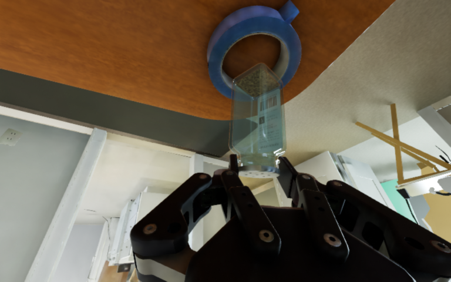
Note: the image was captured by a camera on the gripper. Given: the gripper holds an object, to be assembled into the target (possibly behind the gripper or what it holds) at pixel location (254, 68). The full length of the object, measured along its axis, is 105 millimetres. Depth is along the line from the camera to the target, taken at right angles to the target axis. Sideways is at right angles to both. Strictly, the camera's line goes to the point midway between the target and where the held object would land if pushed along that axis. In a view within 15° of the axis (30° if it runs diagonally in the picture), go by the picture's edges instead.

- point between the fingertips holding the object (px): (256,163)
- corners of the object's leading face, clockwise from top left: (231,79), (262,59), (283,81), (253,95)
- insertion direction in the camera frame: [-0.08, -0.83, 0.56]

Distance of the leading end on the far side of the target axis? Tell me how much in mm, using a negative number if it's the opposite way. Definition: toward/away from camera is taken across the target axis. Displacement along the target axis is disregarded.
+0.6
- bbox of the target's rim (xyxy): [221, 34, 287, 93]
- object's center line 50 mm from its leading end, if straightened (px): (267,113)

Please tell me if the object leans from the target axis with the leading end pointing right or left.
right
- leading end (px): (257,80)

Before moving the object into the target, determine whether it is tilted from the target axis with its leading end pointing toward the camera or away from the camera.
toward

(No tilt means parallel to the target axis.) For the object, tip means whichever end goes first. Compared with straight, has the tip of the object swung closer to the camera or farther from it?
closer
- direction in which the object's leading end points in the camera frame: [0.07, -0.94, 0.34]
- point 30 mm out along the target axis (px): (258,84)
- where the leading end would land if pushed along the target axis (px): (254,69)
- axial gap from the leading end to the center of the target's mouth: 21.6 mm
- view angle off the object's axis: 51°

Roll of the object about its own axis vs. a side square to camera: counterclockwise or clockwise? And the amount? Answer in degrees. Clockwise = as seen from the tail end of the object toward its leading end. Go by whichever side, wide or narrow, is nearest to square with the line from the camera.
counterclockwise, 36°
